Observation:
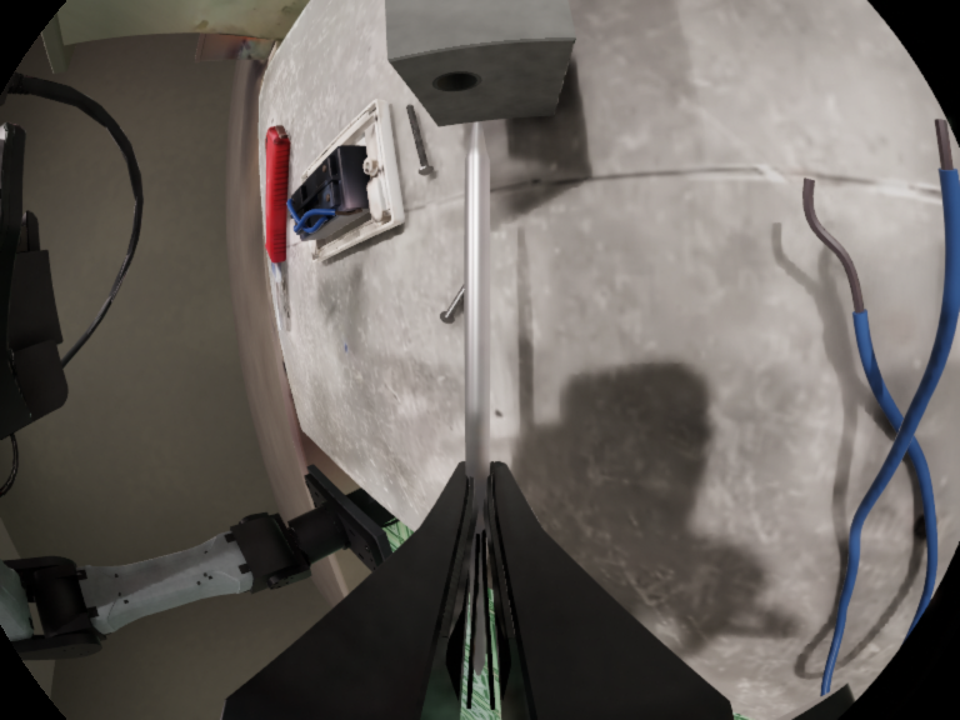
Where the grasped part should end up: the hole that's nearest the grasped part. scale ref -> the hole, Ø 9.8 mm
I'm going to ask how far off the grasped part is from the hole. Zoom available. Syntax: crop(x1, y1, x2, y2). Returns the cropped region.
crop(360, 30, 580, 250)
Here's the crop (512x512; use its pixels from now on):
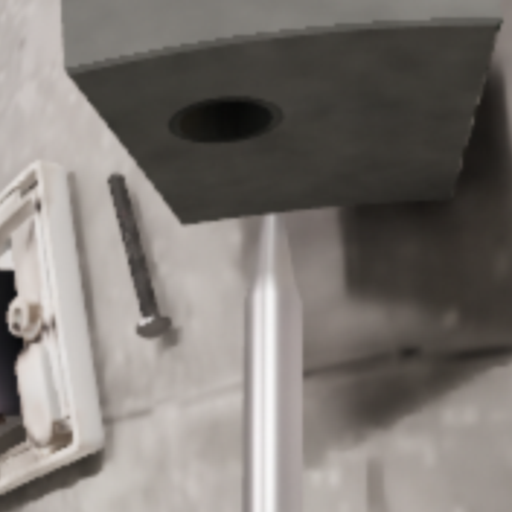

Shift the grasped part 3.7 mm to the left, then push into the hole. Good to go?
No. Swing the grasped part's rear end 5° to the right and 10° away from the viewer, pivoting on its leading end. Then make that move, and guide it straight in.

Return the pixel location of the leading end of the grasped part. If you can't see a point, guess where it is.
[272, 219]

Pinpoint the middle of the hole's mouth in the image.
[225, 121]

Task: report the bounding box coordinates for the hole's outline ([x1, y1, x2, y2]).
[178, 101, 273, 139]

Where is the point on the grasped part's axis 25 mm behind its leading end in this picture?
[272, 445]

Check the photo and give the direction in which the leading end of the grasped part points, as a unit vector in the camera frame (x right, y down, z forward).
[0.00, -0.99, -0.13]

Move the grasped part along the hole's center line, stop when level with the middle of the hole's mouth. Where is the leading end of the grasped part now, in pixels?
[261, 118]

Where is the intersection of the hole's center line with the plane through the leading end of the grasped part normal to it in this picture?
[236, 222]
